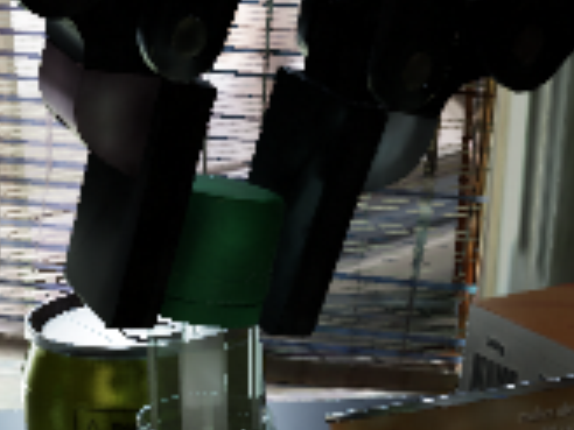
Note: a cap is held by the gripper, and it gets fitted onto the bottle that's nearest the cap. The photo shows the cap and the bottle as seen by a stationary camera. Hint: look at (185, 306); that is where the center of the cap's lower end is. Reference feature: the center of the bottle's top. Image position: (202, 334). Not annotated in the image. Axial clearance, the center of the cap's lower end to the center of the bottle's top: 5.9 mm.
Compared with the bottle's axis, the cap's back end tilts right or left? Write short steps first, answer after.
Lower end at (185, 306)
10 mm back along its center line: (198, 245)
If it were straight, that would be at (183, 245)
The difference has a component of 14.4 px right
At about 6.21 px/mm, that's 14.4 / 6.21 = 2.3 mm
Its back end leans asin(2.3 / 10) = 13° that way, so its lower end points left
Answer: right
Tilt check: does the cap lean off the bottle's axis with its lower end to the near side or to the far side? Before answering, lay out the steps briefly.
If it were straight, the cap would be seen about 74° from end-on
It's seen about 77° from end-on
Its back end leans 77 - 74 = 3° to the far side, so its lower end points to the near side
Answer: near side
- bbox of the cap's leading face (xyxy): [113, 285, 258, 329]
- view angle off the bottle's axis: 73°
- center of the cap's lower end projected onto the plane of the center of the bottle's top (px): (187, 341)
